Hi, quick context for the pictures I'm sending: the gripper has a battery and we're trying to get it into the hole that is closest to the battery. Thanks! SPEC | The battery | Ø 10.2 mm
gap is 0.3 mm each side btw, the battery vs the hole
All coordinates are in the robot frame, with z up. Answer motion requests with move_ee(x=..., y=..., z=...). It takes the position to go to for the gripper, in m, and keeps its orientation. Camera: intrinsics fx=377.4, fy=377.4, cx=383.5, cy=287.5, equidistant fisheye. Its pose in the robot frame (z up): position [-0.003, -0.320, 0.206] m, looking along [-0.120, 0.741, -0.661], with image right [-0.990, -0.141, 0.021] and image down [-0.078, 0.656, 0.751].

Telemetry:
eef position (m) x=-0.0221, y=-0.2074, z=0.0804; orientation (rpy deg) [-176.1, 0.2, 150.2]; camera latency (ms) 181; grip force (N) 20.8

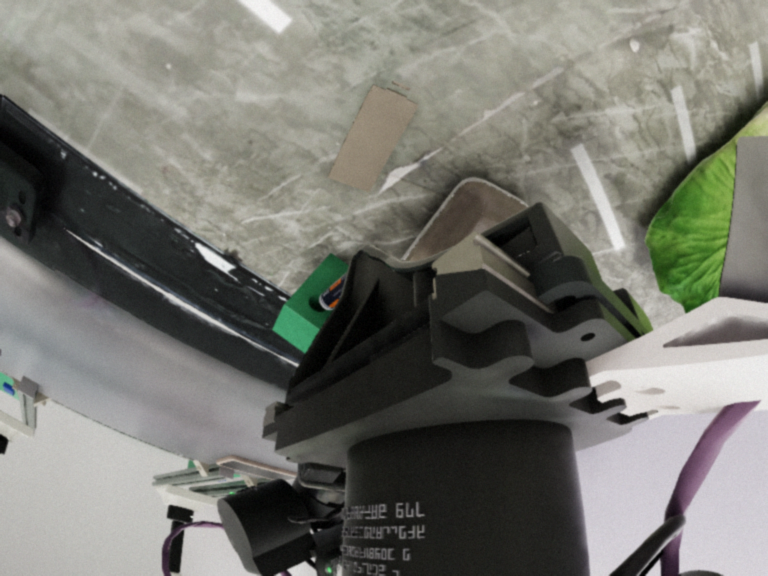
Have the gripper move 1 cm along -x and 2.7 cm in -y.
move_ee(x=-0.0321, y=-0.2344, z=0.0804)
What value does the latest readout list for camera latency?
181 ms
